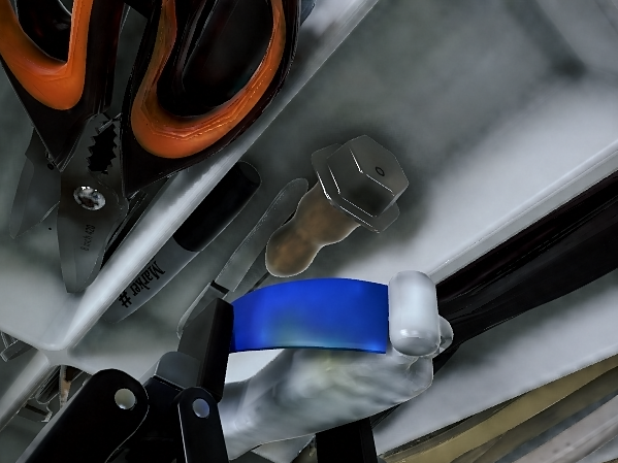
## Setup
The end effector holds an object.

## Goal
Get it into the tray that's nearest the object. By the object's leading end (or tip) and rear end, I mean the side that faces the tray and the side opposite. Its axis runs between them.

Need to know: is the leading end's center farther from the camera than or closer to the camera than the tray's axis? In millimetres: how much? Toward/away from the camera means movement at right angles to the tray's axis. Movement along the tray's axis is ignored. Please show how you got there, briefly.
Leading end at (272, 349), tray at (281, 268)
Gap along the axis ≈ 34.7 mm
Pushed straight in, it lands at (281, 286)
Its miss has a component of 17.7 px farther from the camera
Scale that way ≈ 1.69 px/mm
Offset = 17.7 / 1.69 = 10.5 mm
Answer: farther, 10.5 mm
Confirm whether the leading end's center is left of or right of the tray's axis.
right
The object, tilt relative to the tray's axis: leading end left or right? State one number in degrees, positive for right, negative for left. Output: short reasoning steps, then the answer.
Leading end at (272, 349)
20 mm back along its center line: (262, 398)
If it were straight, that would be at (266, 395)
The difference has a component of 3.7 px left
At about 2.88 px/mm, that's 3.7 / 2.88 = 1.3 mm
Its rear end leans asin(1.3 / 20) = 4° that way, so its leading end points right
Answer: 4
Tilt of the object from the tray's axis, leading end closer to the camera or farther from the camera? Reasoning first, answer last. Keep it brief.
Leading end at (272, 349)
20 mm back along its center line: (262, 398)
If it were straight, that would be at (266, 395)
The difference has a component of 3.6 px farther from the camera
At about 1.63 px/mm, that's 3.6 / 1.63 = 2.2 mm
Its rear end leans asin(2.2 / 20) = 6° that way, so its leading end points closer to the camera
Answer: closer
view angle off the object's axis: 58 deg
